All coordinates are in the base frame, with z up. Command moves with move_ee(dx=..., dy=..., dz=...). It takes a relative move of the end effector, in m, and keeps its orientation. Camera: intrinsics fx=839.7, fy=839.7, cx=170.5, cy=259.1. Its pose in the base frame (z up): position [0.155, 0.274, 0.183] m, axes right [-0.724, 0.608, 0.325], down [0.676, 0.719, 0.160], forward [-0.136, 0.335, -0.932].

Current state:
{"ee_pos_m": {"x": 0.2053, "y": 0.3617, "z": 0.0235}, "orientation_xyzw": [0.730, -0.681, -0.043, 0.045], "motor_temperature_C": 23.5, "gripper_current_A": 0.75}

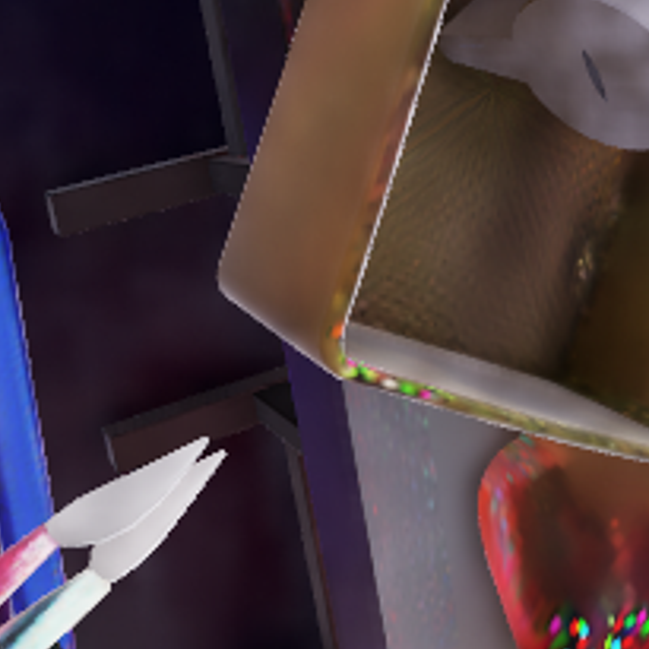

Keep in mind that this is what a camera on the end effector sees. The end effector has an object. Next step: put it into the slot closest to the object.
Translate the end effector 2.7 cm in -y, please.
move_ee(dx=0.0000, dy=-0.0270, dz=0.0000)

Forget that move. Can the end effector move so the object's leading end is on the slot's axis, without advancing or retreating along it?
move_ee(dx=0.0000, dy=-0.0020, dz=0.0042)
